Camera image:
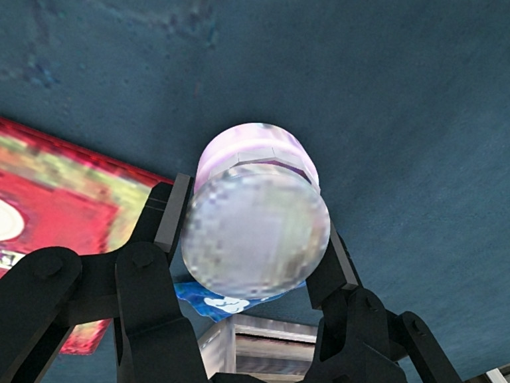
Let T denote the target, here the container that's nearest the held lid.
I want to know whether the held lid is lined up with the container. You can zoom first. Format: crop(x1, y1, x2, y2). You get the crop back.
crop(140, 130, 380, 370)
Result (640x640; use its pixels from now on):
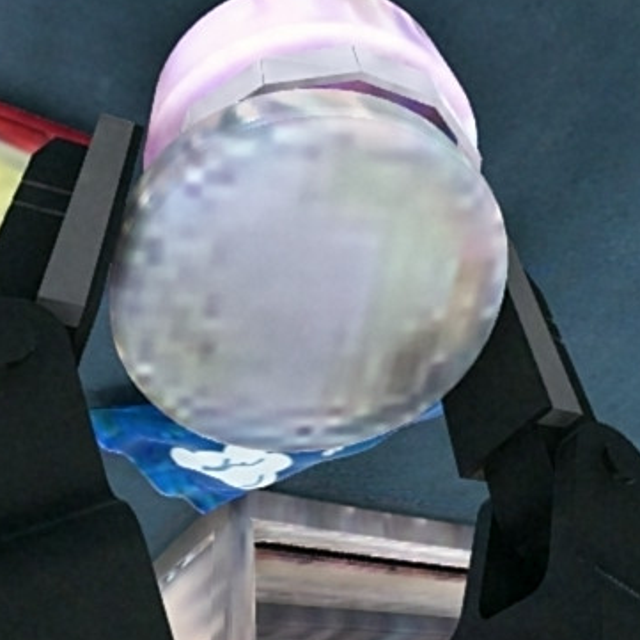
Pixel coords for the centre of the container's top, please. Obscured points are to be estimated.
(325, 212)
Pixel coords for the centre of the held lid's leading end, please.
(306, 268)
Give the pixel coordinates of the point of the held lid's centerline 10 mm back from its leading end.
(317, 306)
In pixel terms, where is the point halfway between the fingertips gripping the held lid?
(299, 220)
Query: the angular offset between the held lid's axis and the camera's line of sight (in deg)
34 degrees
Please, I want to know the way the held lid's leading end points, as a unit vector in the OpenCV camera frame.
[-0.15, -0.40, 0.90]
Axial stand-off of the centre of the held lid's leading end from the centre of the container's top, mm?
9.4 mm
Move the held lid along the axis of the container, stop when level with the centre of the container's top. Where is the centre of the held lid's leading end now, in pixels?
(300, 227)
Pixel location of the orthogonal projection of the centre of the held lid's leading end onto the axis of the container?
(333, 252)
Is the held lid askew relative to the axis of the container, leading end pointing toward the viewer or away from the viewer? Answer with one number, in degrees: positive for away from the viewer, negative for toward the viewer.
14
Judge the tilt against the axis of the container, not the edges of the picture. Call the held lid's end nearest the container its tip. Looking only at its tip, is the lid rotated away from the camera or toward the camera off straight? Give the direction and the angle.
Away from the camera, 14°
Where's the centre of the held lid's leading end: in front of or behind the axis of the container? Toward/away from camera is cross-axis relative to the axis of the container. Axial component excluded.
Behind
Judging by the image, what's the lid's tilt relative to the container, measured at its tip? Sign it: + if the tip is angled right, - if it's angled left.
-4°
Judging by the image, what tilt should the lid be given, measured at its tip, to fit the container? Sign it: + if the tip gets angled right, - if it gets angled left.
4°
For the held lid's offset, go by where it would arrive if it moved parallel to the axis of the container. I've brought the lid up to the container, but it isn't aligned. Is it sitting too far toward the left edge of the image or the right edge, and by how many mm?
The left edge, 4.6 mm
